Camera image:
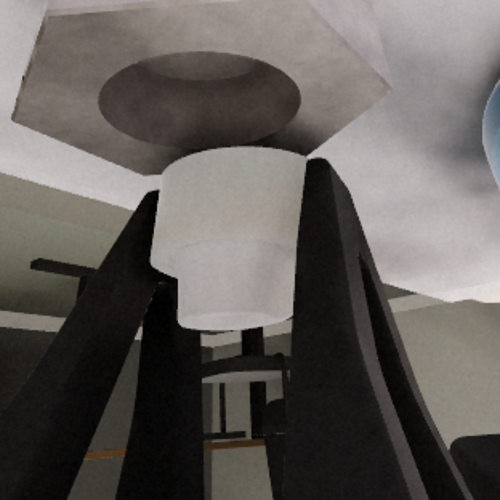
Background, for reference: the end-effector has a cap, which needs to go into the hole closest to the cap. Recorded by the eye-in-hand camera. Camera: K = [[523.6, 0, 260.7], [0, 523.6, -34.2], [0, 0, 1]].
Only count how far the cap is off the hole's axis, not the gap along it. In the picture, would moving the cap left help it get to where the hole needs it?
Yes
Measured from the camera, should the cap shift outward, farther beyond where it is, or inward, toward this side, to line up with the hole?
Inward
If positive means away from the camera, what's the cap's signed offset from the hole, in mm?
+21 mm
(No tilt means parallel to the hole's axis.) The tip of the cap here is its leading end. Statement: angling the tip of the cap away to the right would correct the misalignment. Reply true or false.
false
